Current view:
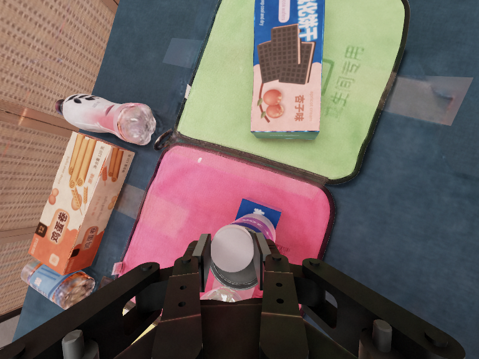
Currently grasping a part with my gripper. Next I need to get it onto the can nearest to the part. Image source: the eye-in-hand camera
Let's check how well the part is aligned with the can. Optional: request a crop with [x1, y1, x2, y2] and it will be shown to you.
[180, 180, 310, 310]
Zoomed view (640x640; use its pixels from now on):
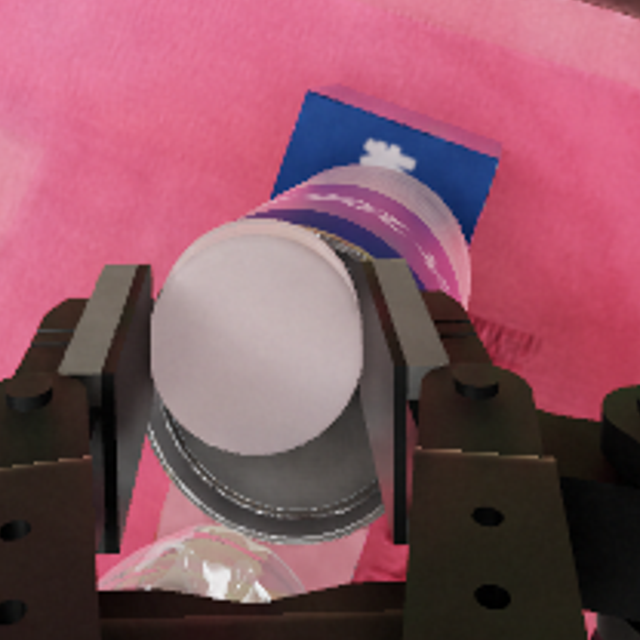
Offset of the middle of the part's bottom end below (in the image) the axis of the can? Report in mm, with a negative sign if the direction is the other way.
-11
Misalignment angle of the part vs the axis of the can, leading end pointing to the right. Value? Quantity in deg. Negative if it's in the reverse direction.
-13.0
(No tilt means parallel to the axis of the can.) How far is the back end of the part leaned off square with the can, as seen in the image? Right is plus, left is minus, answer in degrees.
13.0°
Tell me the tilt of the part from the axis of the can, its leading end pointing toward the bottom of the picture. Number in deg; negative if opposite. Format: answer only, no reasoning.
-1.1
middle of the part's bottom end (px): (258, 319)
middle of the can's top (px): (284, 379)
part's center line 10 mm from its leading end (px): (257, 336)
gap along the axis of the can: 7 mm
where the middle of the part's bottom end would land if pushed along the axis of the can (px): (268, 309)
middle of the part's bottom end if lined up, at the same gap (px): (274, 392)
